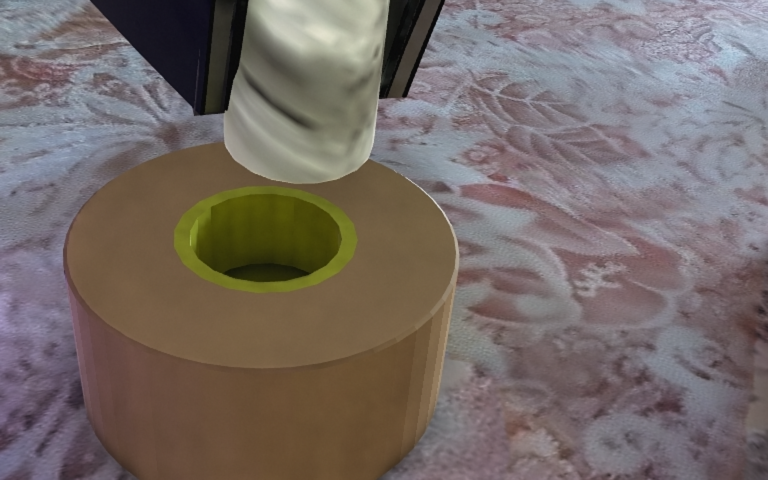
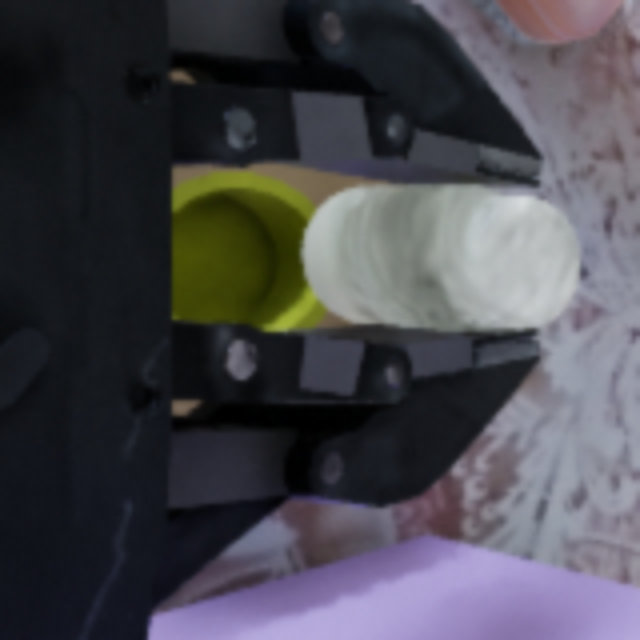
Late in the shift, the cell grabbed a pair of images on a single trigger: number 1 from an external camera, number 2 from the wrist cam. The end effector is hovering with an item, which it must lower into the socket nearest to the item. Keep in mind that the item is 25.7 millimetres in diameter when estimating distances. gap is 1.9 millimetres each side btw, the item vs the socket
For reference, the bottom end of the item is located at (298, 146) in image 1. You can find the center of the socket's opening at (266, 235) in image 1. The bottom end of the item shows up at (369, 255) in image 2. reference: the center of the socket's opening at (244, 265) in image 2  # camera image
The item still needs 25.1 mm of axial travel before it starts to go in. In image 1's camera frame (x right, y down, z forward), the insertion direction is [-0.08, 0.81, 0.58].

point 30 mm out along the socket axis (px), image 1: (267, 98)
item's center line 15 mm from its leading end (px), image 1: (302, 69)
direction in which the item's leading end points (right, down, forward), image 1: [-0.10, 0.79, 0.61]
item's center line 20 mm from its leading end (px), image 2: (439, 258)
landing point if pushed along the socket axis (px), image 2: (296, 250)
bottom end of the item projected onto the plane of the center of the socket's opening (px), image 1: (295, 260)

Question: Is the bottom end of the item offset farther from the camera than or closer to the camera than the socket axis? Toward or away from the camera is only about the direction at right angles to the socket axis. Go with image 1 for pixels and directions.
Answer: closer

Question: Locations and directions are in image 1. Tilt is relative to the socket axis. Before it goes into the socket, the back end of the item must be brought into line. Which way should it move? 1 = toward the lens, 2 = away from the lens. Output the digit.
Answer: 2

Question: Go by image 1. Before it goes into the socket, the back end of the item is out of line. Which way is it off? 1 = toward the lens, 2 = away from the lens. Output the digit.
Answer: 1

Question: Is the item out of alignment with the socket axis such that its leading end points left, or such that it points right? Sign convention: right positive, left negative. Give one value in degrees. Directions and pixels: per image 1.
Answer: -1

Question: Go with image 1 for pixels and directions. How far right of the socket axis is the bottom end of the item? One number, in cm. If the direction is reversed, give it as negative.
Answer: 0.6

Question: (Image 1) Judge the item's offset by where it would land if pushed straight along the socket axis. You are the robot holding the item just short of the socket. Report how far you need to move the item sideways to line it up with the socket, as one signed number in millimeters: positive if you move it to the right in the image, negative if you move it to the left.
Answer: -6 mm
